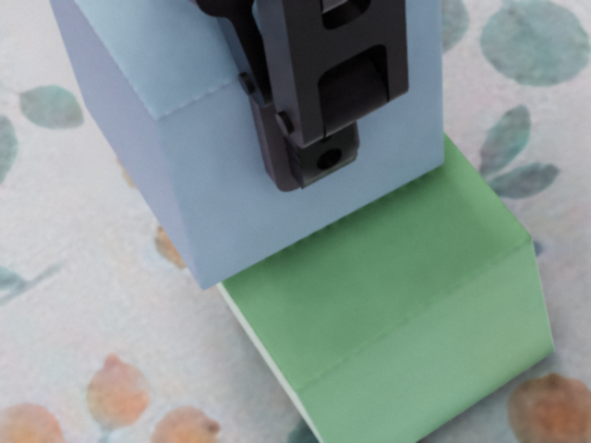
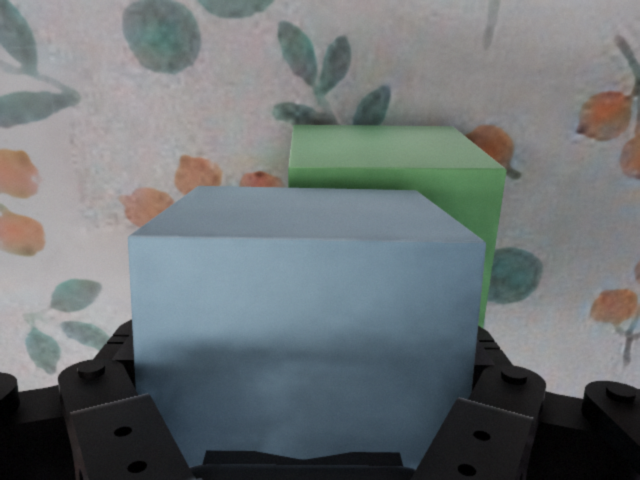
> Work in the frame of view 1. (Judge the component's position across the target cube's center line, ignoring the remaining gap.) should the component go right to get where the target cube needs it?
yes
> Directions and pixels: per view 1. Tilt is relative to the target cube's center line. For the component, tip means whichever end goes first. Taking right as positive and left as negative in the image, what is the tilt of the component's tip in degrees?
-8°
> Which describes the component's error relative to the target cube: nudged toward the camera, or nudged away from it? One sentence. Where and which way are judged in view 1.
It's nudged away from the camera.
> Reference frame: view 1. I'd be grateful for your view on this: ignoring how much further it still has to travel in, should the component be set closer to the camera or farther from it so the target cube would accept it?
closer
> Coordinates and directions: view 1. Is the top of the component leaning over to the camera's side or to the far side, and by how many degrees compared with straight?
To the far side, 2 degrees.
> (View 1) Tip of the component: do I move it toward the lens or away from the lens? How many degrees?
Away from the lens, 2°
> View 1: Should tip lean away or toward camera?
away
